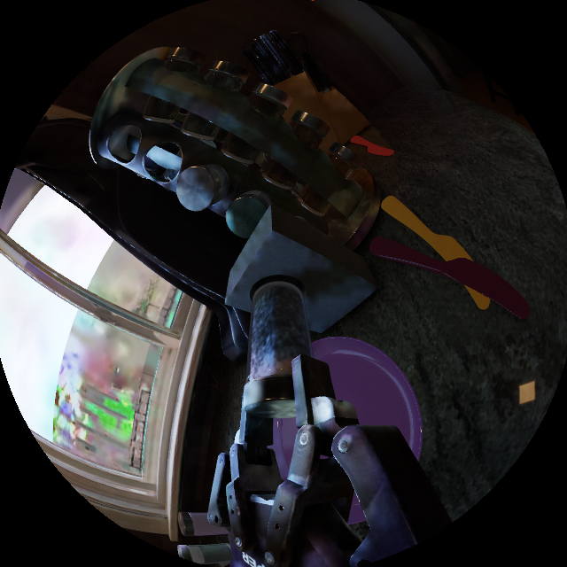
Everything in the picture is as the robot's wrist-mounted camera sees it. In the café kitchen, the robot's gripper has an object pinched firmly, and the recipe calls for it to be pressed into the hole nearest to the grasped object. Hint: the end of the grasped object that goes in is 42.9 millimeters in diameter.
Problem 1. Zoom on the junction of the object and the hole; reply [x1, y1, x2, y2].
[190, 210, 410, 430]
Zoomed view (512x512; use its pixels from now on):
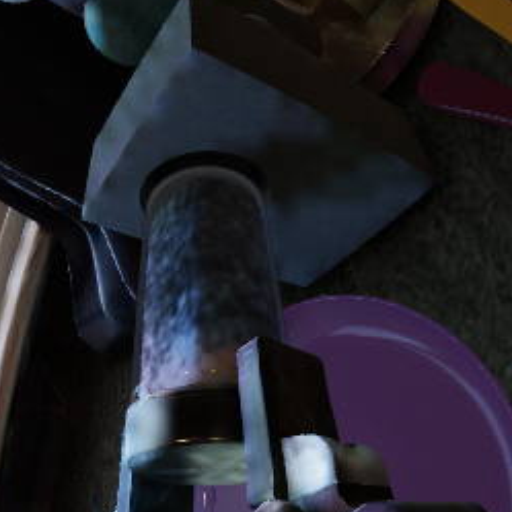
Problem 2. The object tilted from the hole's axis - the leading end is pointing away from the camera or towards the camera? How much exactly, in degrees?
Away, 6°
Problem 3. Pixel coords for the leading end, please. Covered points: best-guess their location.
(205, 208)
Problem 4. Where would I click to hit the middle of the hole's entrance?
(205, 199)
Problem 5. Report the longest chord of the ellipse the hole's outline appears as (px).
132 px
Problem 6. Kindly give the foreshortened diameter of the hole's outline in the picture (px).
88 px
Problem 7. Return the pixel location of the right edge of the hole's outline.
(271, 195)
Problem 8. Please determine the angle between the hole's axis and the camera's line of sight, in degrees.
49°
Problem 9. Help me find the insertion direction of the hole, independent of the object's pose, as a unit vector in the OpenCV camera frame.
[-0.07, -0.71, 0.70]
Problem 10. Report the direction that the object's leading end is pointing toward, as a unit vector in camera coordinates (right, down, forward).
[-0.05, -0.63, 0.77]
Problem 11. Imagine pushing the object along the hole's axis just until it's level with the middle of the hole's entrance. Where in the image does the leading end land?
(204, 199)
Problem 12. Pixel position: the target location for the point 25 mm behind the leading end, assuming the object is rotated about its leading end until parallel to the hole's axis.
(209, 266)
